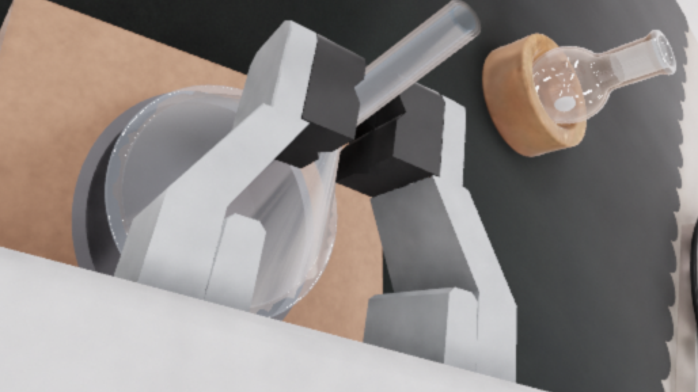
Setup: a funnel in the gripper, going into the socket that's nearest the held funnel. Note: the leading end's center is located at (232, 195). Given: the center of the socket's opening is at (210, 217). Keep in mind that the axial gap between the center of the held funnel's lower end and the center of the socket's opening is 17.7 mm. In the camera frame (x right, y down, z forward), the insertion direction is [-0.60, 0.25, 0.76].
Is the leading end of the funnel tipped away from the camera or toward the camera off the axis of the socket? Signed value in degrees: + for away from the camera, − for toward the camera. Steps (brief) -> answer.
Leading end at (232, 195)
50 mm back along its center line: (332, 118)
If it were straight, that would be at (365, 151)
The difference has a component of 18.0 px toward the camera
At about 3.63 px/mm, that's 18.0 / 3.63 = 5.0 mm
Its rear end leans asin(5.0 / 50) = 6° that way, so its leading end points away from the camera
So: 6
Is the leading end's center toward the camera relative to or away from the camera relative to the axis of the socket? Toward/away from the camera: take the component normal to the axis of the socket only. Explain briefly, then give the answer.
Leading end at (232, 195), socket at (210, 217)
Gap along the axis ≈ 17.7 mm
Pushed straight in, it lands at (200, 205)
Its miss has a component of 6.0 px toward the camera
Scale that way ≈ 3.05 px/mm
Offset = 6.0 / 3.05 = 2.0 mm
So: Toward
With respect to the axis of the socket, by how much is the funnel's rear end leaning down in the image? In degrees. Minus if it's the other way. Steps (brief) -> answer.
Leading end at (232, 195)
50 mm back along its center line: (332, 118)
If it were straight, that would be at (365, 151)
The difference has a component of 40.7 px up in the image
At about 5.22 px/mm, that's 40.7 / 5.22 = 7.8 mm
Its rear end leans asin(7.8 / 50) = 9° that way, so its leading end points down in the image
So: -9
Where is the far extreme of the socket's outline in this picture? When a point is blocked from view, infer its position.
(299, 188)
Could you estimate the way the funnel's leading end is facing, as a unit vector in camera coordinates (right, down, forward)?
[-0.47, 0.38, 0.80]
